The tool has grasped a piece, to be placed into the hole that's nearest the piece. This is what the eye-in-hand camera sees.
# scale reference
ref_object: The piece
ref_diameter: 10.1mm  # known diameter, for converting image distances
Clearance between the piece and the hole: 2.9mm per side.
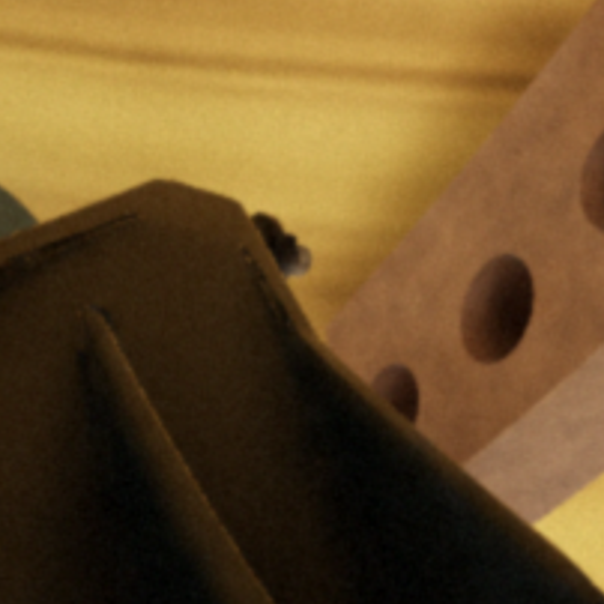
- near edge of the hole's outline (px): (531, 316)

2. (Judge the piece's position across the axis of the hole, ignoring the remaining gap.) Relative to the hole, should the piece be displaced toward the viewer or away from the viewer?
Toward the viewer

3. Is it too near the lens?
No
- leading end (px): (304, 261)

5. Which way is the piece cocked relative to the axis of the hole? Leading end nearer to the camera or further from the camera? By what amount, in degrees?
8 deg further
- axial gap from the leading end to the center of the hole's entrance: 27.3 mm
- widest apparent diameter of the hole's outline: 113 px
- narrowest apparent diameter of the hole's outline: 69 px
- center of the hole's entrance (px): (495, 308)
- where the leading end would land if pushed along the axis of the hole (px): (472, 306)
